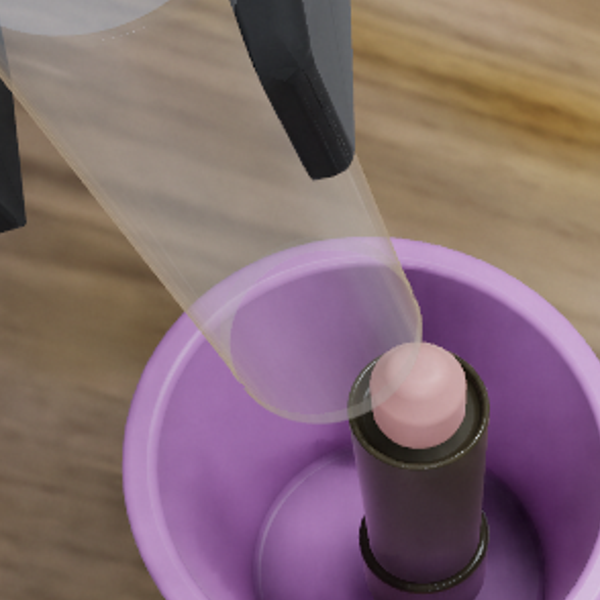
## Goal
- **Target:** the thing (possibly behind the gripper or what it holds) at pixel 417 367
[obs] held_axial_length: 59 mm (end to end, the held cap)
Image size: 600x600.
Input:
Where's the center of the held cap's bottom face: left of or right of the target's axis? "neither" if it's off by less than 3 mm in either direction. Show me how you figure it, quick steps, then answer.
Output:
Lower end at (326,335), target at (417,367)
Gap along the axis ≈ 1.7 mm
Pushed straight on, it lands at (327,343)
Its miss has a component of 85.9 px left
Scale that way ≈ 9.58 px/mm
Offset = 85.9 / 9.58 = 9.0 mm
Answer: Left
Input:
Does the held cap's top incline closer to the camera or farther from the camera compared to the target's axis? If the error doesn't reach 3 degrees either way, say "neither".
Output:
neither
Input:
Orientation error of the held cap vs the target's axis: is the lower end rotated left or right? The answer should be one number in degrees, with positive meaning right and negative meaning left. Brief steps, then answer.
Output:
Lower end at (326,335)
30 mm back along its center line: (228,177)
If it were straight, that would be at (289,163)
The difference has a component of 63.2 px left
At about 12.67 px/mm, that's 63.2 / 12.67 = 5.0 mm
Its top leans asin(5.0 / 30) = 10° that way, so its lower end points right
Answer: 10
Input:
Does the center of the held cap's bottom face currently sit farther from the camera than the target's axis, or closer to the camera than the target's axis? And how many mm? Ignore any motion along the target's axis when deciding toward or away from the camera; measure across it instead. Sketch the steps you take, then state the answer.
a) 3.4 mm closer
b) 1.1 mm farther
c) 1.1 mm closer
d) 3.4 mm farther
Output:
Lower end at (326,335), target at (417,367)
Gap along the axis ≈ 1.7 mm
Pushed straight on, it lands at (327,343)
Its miss has a component of 30.0 px farther from the camera
Scale that way ≈ 8.8 px/mm
Offset = 30.0 / 8.8 = 3.4 mm
Answer: d
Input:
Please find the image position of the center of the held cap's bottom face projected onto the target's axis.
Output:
(417,360)
